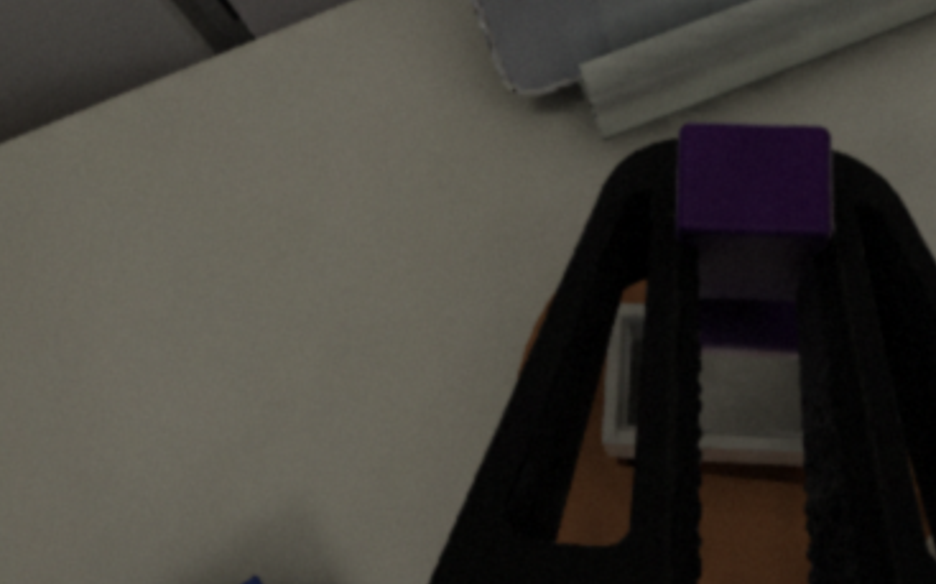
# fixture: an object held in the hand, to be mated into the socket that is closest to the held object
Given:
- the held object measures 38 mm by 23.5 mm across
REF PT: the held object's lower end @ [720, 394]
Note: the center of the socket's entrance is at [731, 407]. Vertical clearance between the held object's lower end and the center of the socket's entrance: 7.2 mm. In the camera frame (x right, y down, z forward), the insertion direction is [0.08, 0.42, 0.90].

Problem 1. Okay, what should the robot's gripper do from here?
Tilt the object's back end 2 degrees to the left and 3 degrees toward the top of the picture, pivoting on its lower end. Turn it 4 degrees clockwise, as seen from its back end. Move the object 1.9 mm to the right and 0.7 mm toward the bottom of the picture. Then push it straight in.
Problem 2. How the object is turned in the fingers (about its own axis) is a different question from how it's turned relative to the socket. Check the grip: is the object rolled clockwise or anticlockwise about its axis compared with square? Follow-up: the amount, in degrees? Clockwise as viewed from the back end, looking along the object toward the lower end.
1 degree anticlockwise
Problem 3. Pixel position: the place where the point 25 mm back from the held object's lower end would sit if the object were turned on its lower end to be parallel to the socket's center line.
[718, 356]
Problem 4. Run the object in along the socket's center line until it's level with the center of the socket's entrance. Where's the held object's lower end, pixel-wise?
[720, 403]
